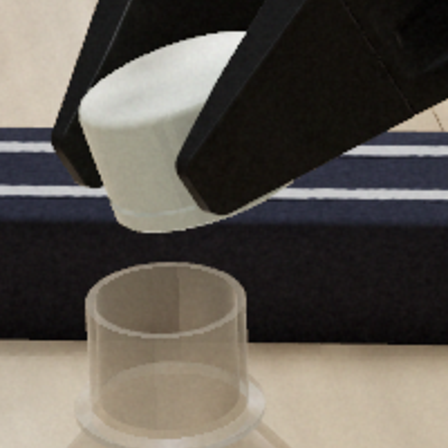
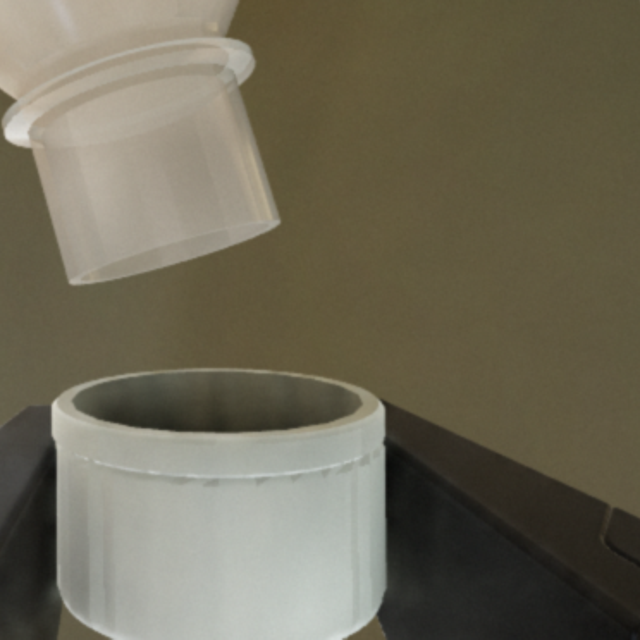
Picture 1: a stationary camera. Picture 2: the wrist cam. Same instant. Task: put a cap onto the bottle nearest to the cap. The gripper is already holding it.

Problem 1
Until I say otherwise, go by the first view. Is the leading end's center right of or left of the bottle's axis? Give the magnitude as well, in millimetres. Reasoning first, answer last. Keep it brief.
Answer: Leading end at [215, 184], bottle at [165, 299]
Gap along the axis ≈ 16.0 mm
Pushed straight on, it lands at [218, 275]
Its miss has a component of 53.8 px right
Scale that way ≈ 6.42 px/mm
Offset = 53.8 / 6.42 = 8.4 mm
=> right, 8.4 mm

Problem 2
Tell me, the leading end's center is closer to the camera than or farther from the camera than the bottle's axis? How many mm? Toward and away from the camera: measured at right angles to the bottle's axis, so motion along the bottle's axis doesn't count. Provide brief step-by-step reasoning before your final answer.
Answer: The first view: leading end at [215, 184], bottle at [165, 299]
The second view: leading end at [214, 397], bottle at [174, 254]
Let g be the gap along the axis, d the offset away from the first view's camera, and s the offset to the right in the first view
s ≈ 8.4 mm
In the first view it looks 17.5 mm out along the axis: 0.88 g + 0.47 d = 17.5
In the second view it looks -0.1 mm across the axis (right is positive): -0.76 d + 0.65 s = -0.1
Solving: g = 16.0 mm, d = 7.3 mm
=> farther, 7.3 mm

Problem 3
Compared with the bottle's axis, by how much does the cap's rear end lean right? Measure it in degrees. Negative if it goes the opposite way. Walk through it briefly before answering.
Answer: Leading end at [215, 184]
10 mm back along its center line: [194, 126]
If it were straight, that would be at [213, 125]
The difference has a component of 19.1 px left
At about 6.5 px/mm, that's 19.1 / 6.5 = 2.9 mm
Its rear end leans asin(2.9 / 10) = 17° that way, so its leading end points right
=> -17

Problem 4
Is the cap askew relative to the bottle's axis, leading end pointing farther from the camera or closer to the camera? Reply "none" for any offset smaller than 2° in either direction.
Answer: closer
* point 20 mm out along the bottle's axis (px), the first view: [160, 183]
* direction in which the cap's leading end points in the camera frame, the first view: [0.32, 0.88, 0.35]
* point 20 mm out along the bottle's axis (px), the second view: [225, 427]
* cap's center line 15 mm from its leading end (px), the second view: [217, 546]
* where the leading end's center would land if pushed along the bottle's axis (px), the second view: [170, 243]
